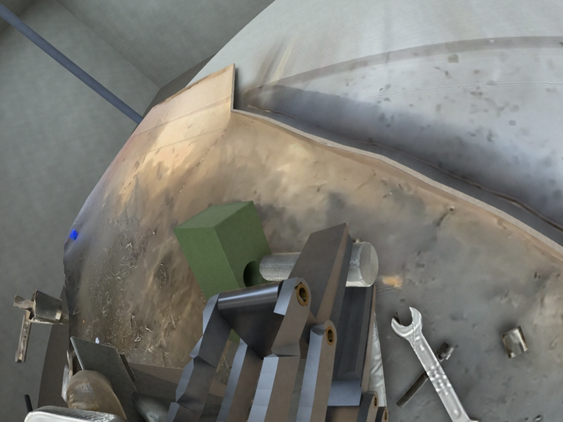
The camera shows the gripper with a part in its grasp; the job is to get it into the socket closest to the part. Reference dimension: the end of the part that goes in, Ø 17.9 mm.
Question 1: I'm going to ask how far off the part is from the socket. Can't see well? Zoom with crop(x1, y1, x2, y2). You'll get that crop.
crop(230, 200, 330, 300)
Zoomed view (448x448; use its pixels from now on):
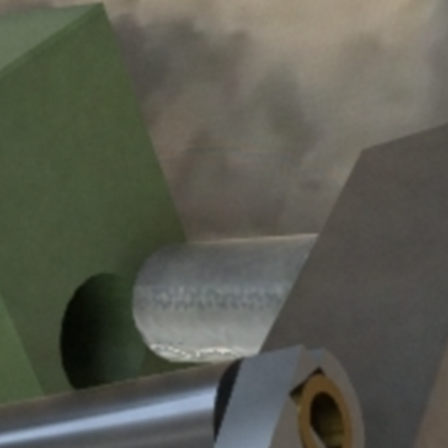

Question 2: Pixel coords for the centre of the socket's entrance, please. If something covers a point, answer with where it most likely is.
[104, 338]

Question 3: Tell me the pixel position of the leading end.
[174, 302]

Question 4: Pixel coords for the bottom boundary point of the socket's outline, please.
[99, 403]

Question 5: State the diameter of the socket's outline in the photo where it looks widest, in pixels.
131

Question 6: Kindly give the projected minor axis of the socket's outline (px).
86

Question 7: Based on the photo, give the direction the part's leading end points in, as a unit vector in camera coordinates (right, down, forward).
[-0.71, 0.15, 0.69]

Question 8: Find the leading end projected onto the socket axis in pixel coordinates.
[124, 340]

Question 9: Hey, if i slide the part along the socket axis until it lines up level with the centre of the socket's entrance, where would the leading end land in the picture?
[155, 301]

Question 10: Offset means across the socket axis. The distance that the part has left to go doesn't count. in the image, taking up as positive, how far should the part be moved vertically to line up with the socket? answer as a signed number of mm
-6 mm

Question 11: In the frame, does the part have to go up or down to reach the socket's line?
It has to go down in the frame.

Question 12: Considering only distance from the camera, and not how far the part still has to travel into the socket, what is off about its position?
It is too far from the camera

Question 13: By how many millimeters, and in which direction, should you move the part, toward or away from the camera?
11 mm toward the camera

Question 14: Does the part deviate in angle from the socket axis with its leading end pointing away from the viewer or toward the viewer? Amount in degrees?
10° away

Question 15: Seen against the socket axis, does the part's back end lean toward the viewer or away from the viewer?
Toward

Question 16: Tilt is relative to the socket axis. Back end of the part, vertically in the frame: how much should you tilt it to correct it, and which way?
3°, down
